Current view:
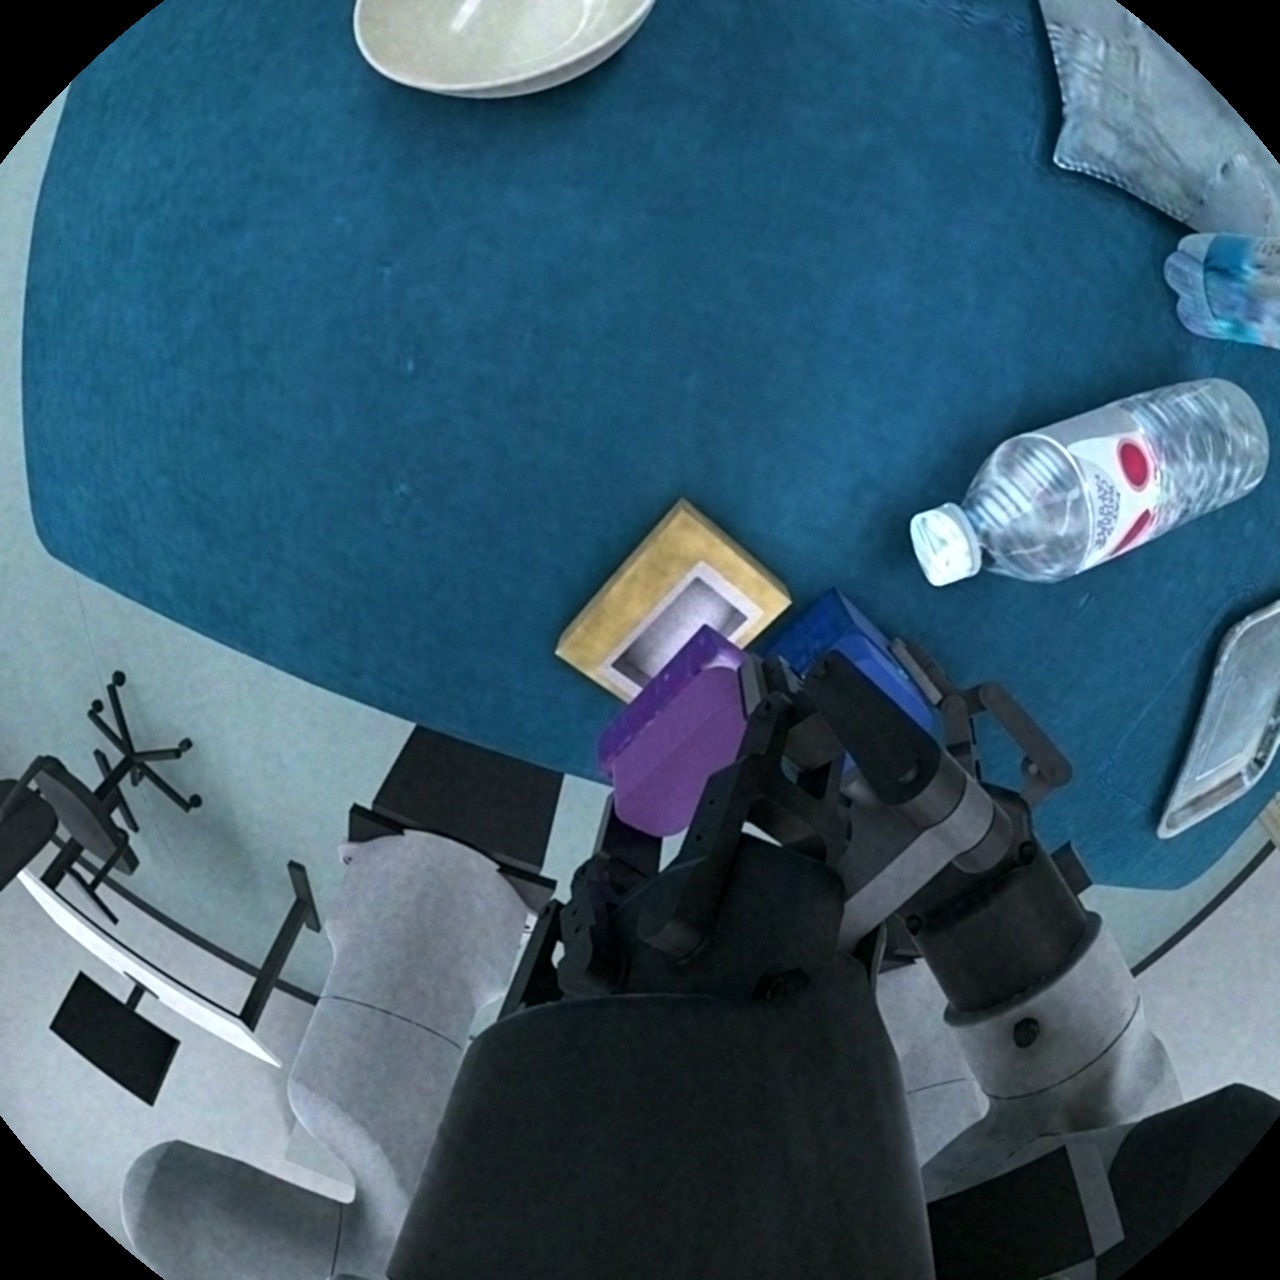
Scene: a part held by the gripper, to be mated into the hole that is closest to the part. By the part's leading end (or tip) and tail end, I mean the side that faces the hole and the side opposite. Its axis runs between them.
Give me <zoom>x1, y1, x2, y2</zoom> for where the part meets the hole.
<zoom>510, 490, 870, 850</zoom>
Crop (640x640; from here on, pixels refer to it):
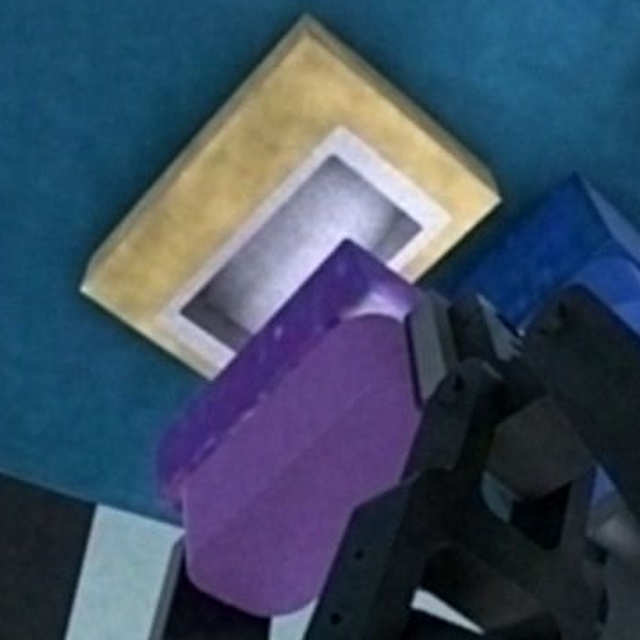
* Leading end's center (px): [302, 382]
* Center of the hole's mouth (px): [298, 271]
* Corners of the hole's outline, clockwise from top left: [332, 151], [425, 227], [267, 375], [177, 312]
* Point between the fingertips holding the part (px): [335, 457]
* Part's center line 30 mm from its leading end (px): [324, 477]
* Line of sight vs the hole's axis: 31°
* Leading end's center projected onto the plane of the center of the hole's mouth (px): [302, 242]

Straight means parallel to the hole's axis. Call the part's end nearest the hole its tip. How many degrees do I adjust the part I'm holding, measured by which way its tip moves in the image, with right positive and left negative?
8°

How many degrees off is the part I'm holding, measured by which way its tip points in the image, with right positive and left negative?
-8°

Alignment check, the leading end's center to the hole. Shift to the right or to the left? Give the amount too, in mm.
Left, 1.1 mm

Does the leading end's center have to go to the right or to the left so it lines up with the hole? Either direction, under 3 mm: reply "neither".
neither

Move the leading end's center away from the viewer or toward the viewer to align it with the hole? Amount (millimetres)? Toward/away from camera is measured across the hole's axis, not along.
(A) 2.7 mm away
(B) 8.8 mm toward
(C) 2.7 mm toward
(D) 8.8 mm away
D

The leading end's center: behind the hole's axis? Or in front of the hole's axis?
In front
